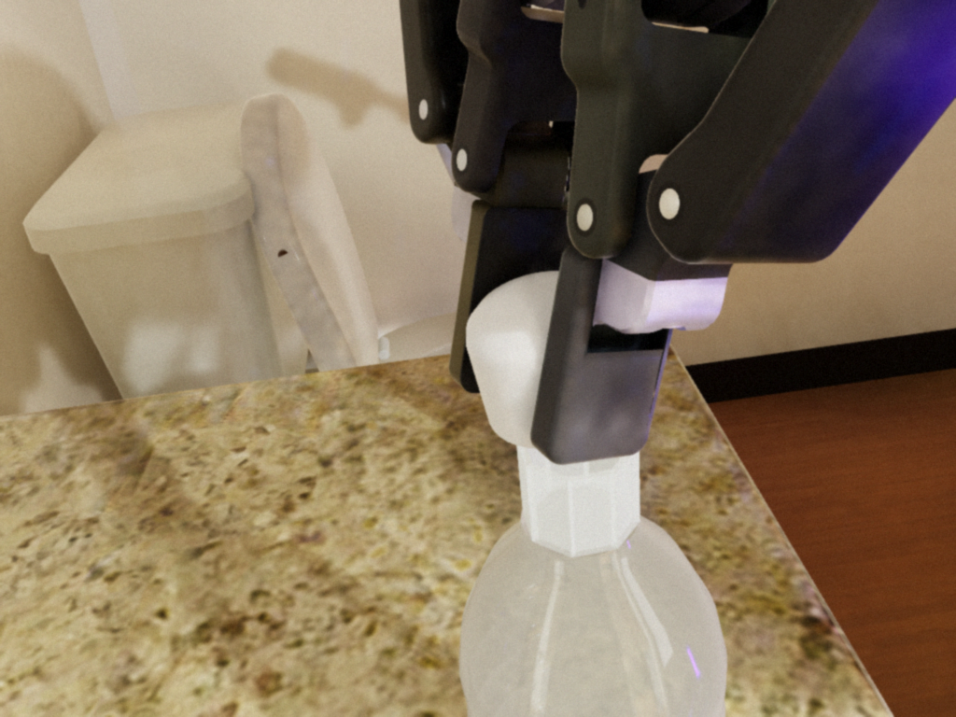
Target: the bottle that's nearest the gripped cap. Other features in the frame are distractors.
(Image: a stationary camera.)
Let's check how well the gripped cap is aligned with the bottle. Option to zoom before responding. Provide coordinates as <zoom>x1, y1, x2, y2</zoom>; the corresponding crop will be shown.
<zoom>440, 280, 710, 550</zoom>
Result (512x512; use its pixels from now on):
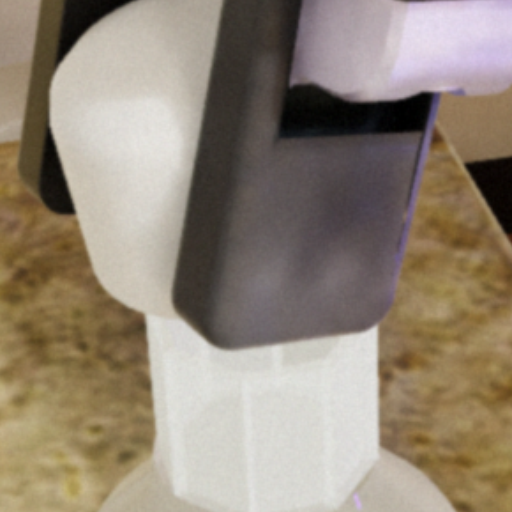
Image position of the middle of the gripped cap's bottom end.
(226, 229)
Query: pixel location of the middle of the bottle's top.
(258, 309)
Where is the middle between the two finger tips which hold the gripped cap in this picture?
(196, 255)
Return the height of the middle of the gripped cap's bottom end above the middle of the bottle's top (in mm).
5.1
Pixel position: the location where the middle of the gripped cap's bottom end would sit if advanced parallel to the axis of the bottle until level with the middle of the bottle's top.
(229, 270)
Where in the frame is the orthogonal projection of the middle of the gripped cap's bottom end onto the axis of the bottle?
(256, 267)
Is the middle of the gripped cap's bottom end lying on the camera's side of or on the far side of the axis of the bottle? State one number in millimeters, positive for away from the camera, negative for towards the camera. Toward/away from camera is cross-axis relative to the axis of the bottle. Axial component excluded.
7.1
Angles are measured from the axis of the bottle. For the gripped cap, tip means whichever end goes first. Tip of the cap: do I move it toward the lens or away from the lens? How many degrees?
Toward the lens, 4°
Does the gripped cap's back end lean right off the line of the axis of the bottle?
No
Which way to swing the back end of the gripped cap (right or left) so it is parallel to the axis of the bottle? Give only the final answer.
Right
